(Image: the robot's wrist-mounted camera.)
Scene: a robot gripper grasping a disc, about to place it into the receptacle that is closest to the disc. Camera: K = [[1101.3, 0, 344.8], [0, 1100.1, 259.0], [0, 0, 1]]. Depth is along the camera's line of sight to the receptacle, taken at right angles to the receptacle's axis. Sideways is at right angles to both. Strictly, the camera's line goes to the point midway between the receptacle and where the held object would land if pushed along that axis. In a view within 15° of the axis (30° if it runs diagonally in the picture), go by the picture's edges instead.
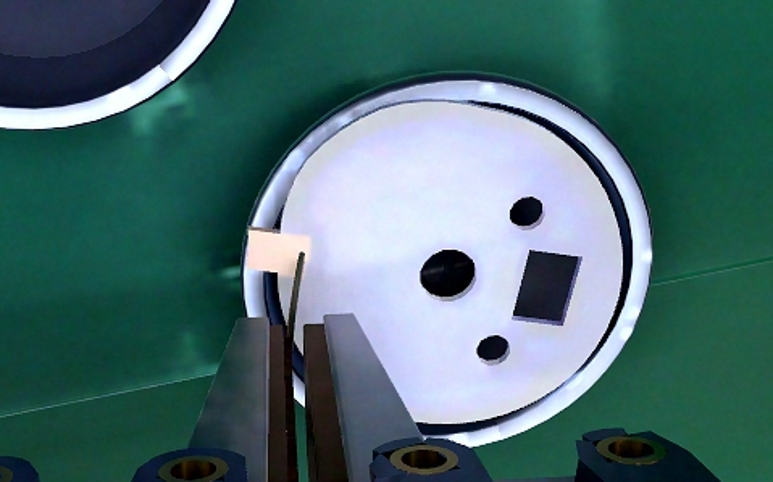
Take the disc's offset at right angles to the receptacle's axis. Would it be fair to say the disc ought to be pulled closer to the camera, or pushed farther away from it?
pushed

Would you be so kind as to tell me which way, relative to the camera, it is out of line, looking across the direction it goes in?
Toward the camera

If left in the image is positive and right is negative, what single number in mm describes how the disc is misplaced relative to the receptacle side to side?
+2.0 mm

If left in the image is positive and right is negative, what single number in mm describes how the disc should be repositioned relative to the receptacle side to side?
-2.0 mm
